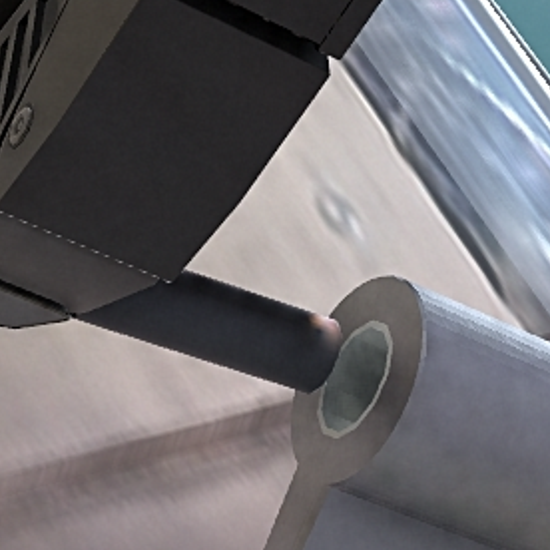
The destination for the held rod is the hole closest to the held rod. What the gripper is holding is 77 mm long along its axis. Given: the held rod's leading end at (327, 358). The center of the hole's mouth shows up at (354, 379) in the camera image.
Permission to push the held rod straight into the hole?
Not yet. Tilt the held rod's tail end 4° toward the top of the picture and 4° nearer to the camera, pivoting on its leading end. Shift the held rod 0.0058 m nearer to the camera. Then push it straight in.
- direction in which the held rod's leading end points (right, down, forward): [0.87, 0.28, 0.40]
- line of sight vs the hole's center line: 60°
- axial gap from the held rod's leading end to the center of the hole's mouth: 0.0022 m
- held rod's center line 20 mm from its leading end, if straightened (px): (213, 312)
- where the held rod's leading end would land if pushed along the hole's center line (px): (339, 363)
